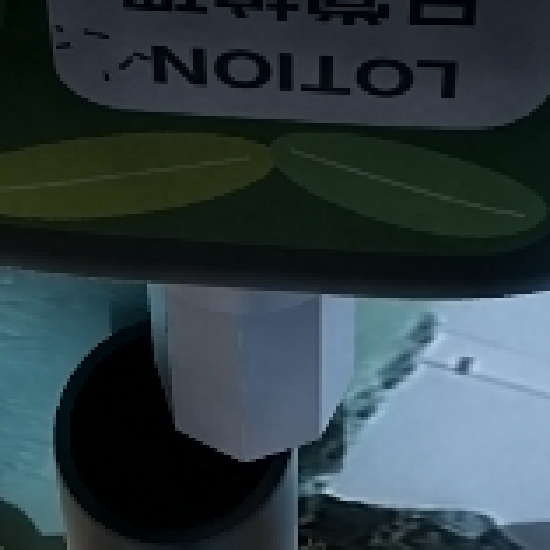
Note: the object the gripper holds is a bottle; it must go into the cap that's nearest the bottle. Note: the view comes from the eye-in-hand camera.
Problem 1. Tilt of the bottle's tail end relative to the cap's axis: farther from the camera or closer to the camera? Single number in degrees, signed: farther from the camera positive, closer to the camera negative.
0
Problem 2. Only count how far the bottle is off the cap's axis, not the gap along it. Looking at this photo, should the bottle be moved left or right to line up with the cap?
It should be moved left.
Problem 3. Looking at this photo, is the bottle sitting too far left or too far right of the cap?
It's sitting too far right.
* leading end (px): (254, 366)
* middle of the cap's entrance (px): (174, 425)
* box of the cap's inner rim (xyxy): [70, 329, 278, 529]
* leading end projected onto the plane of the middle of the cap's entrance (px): (255, 423)
